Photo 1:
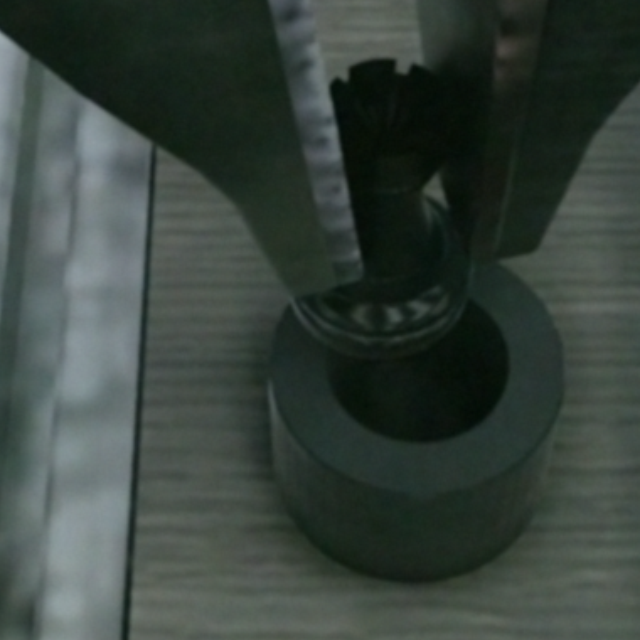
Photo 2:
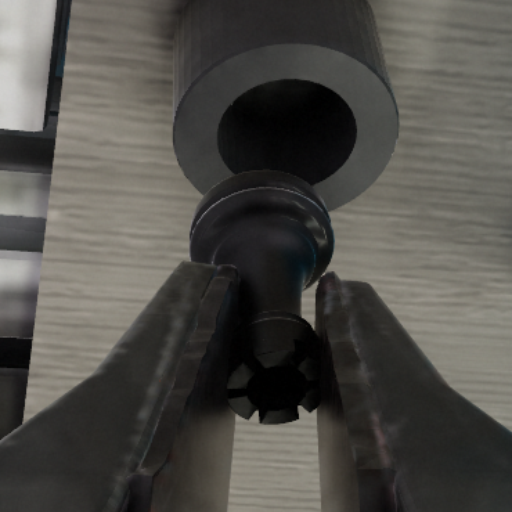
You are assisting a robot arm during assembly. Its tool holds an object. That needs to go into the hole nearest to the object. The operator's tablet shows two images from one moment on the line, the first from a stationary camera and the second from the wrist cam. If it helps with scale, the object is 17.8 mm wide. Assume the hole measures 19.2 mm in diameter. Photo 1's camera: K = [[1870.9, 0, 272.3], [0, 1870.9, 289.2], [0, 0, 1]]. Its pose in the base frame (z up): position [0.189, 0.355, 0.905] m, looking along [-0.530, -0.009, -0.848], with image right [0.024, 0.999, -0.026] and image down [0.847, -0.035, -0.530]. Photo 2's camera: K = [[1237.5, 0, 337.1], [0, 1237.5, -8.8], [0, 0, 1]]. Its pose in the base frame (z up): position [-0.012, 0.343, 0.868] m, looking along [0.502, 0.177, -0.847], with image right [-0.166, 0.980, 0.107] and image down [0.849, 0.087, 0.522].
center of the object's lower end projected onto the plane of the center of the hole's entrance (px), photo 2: [253, 140]
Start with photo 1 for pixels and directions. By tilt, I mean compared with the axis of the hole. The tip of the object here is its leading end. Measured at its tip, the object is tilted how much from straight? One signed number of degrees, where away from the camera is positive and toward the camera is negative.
-2°
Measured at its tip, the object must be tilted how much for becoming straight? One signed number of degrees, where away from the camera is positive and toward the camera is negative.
+2°
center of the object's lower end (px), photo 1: [377, 286]
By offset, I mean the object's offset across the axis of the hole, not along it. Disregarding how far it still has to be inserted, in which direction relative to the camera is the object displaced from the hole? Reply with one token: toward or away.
toward
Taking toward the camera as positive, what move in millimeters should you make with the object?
-1.5 mm
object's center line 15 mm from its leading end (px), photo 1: [382, 193]
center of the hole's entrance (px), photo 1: [417, 360]
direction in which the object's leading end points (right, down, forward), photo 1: [0.02, 0.56, 0.83]
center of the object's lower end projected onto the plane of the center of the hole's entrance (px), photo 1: [374, 370]
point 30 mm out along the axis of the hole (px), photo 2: [305, 296]
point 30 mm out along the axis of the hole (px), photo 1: [430, 196]
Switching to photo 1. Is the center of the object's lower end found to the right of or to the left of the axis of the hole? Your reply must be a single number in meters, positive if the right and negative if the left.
-0.0044
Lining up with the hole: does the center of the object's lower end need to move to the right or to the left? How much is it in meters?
0.0044 m right
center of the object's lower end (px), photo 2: [259, 222]
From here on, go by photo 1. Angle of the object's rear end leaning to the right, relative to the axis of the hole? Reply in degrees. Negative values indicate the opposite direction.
0
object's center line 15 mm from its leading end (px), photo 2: [268, 307]
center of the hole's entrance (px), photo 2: [287, 136]
